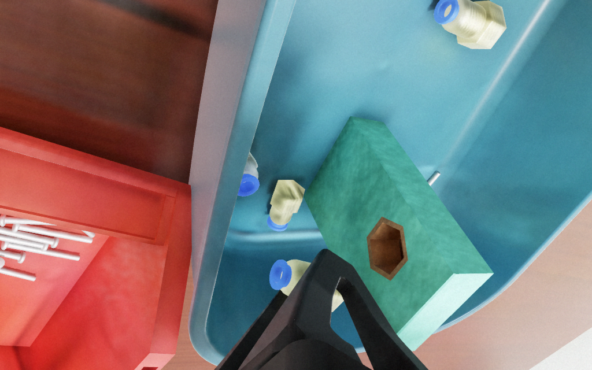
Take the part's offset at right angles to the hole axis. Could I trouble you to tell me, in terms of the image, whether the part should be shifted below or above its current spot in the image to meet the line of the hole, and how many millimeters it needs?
Above, 14.5 mm
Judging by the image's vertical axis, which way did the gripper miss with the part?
Down
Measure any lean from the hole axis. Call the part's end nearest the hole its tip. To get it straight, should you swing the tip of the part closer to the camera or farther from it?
closer
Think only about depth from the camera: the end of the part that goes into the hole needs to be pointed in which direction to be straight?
Toward the camera
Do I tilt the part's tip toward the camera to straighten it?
Yes.
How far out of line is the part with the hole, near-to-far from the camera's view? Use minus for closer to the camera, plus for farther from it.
+7.7 mm
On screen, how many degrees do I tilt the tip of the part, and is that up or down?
11°, up
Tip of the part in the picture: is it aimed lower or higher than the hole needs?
lower
